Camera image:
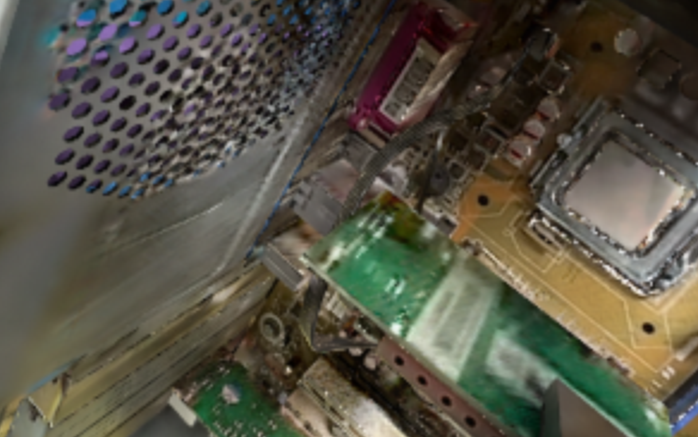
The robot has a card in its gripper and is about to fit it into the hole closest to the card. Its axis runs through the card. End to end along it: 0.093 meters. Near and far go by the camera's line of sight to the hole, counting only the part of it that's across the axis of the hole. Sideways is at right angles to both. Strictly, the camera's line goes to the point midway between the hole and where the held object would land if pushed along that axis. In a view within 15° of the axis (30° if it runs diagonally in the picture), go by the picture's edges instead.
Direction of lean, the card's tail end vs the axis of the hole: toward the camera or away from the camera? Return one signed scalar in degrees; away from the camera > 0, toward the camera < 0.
2
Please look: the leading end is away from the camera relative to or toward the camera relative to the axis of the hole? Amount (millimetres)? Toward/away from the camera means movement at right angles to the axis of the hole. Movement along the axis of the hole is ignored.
Toward, 2 mm
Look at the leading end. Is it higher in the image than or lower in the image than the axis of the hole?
Higher
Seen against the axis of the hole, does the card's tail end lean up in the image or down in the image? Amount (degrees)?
Up, 1°
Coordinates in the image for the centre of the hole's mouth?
(180, 101)
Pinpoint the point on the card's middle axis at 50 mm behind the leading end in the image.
(501, 359)
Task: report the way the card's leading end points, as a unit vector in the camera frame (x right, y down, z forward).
[-0.79, -0.57, 0.22]
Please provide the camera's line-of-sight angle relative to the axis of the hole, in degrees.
58°
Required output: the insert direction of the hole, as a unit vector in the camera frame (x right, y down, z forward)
[-0.77, -0.58, 0.26]
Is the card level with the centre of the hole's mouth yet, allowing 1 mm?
No
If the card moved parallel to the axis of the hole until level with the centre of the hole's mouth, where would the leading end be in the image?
(184, 92)
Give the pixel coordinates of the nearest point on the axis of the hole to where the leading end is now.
(336, 237)
